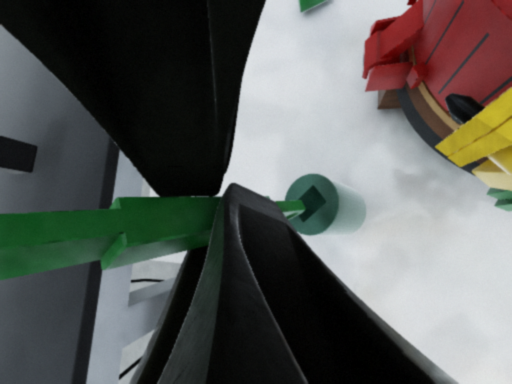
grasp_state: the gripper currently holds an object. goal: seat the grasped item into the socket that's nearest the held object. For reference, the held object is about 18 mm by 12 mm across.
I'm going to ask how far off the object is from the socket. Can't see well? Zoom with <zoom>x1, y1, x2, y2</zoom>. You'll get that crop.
<zoom>260, 160, 360, 260</zoom>
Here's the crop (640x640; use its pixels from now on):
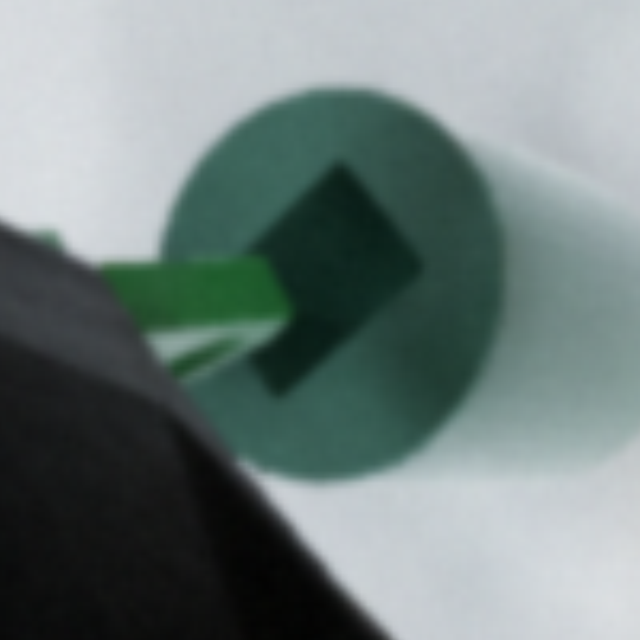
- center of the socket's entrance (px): [308, 280]
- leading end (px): [225, 326]
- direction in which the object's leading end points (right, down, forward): [0.63, 0.01, 0.78]
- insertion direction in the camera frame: [0.72, 0.15, 0.68]
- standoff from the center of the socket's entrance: 1.5 cm
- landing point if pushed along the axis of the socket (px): [310, 339]
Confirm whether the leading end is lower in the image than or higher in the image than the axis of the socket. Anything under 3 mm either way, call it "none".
lower
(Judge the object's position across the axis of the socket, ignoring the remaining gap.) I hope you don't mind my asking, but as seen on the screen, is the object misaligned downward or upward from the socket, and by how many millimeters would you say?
Downward, 6 mm
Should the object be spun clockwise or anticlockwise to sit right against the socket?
anticlockwise
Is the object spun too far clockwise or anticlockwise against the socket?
clockwise
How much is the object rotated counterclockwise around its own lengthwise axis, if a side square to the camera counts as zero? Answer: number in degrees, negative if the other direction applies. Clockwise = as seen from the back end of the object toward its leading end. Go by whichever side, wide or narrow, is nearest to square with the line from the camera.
+20
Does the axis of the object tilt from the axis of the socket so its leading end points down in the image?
no
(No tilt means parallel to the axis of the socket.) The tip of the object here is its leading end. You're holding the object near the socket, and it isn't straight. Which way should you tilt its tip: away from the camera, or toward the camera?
toward
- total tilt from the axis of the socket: 12 degrees
